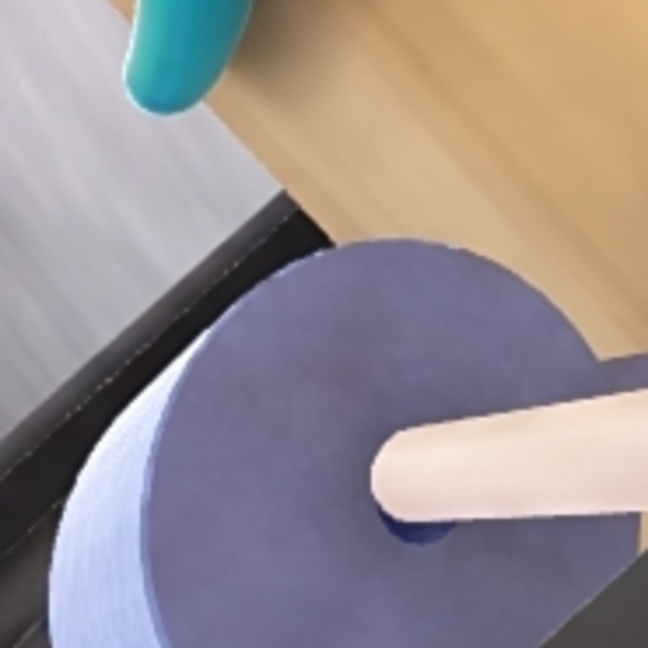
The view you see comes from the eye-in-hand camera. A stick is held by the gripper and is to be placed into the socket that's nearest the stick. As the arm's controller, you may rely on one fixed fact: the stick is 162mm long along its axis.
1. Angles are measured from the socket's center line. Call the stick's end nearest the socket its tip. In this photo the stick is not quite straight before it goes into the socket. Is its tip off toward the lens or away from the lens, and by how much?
Away from the lens, 2°

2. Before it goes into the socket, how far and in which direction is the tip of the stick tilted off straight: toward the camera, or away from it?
2° away from the camera

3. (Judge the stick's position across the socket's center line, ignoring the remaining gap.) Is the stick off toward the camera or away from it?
toward

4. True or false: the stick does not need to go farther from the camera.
False

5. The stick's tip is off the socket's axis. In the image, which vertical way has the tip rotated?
Up

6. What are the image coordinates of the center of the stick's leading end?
[397, 475]

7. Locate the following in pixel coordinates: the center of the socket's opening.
[420, 491]

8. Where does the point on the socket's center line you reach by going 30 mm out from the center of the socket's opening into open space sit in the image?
[569, 416]

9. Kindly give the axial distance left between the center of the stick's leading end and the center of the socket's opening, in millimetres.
10 mm

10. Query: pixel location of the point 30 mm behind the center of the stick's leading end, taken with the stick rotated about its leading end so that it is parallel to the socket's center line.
[557, 389]

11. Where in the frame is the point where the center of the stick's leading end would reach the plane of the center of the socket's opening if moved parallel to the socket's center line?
[356, 498]
